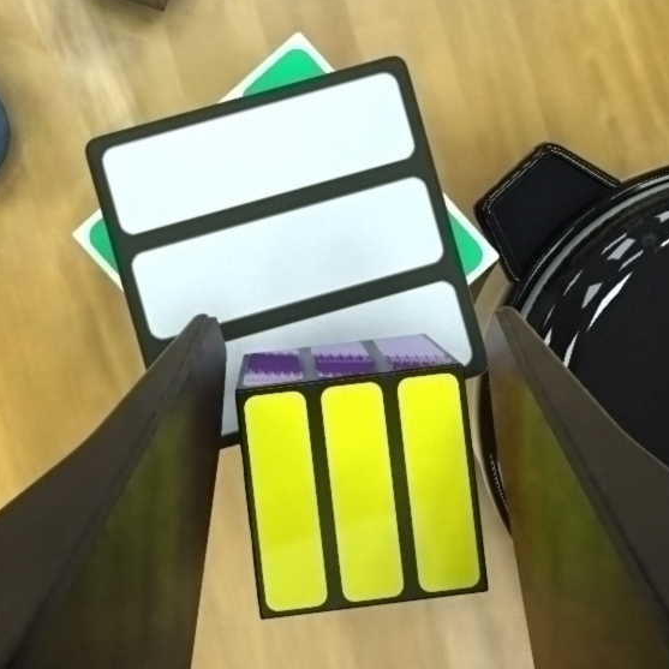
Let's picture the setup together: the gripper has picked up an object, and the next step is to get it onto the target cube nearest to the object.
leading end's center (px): (344, 435)
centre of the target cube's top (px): (288, 257)
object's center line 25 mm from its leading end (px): (359, 483)
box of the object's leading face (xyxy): [242, 332, 447, 538]
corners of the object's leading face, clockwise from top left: (242, 353), (426, 332), (447, 516), (262, 538)
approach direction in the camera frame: [-0.03, 0.00, 1.00]
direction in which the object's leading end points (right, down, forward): [-0.03, 0.00, 1.00]
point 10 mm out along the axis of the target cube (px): (289, 261)
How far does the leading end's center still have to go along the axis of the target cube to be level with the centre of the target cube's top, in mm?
Unclear from nearly end-on: probably 0 to 16 mm. A look from the side would help.
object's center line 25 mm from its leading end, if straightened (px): (359, 484)
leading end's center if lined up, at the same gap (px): (289, 261)
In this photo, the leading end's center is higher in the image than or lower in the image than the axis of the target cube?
lower
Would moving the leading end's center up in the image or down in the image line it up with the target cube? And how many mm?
up, 26.9 mm
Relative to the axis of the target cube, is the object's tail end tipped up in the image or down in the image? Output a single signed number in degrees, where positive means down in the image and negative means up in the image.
0
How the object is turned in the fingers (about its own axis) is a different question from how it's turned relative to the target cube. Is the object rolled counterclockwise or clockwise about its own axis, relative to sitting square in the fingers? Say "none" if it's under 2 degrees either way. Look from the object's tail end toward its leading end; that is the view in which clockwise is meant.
counterclockwise
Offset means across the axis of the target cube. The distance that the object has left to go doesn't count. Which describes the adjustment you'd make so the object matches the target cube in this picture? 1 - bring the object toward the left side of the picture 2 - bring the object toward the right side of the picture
1
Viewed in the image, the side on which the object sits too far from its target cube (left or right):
Right
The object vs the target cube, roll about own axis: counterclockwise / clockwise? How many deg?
clockwise, 9 degrees
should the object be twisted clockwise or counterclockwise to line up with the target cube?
counterclockwise
